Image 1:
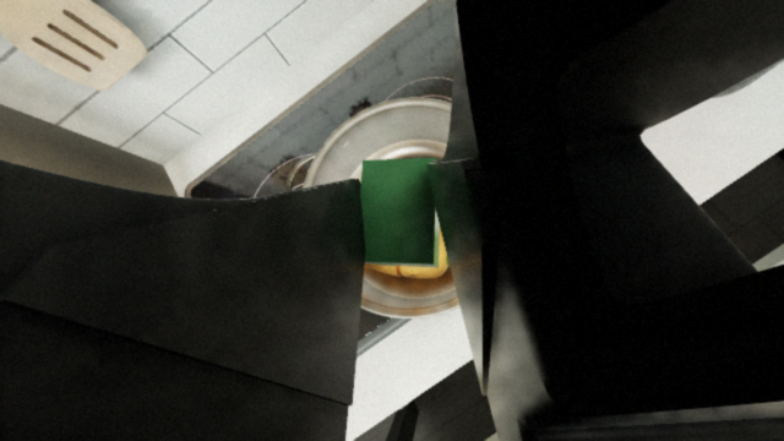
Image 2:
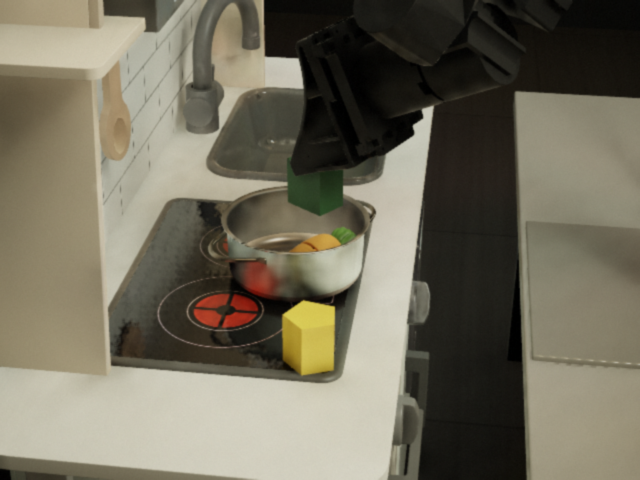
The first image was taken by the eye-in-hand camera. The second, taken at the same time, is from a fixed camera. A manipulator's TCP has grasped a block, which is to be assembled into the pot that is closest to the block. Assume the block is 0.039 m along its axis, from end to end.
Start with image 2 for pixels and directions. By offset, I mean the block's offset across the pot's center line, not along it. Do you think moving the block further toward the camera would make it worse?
Yes
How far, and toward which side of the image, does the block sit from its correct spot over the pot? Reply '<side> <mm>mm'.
right 15.9mm
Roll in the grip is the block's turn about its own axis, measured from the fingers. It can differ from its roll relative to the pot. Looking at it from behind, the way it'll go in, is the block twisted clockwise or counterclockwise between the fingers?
clockwise
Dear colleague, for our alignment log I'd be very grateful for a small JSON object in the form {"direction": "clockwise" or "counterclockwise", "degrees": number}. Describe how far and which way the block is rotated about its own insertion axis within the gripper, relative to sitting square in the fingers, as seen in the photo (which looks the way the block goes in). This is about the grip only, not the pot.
{"direction": "clockwise", "degrees": 11}
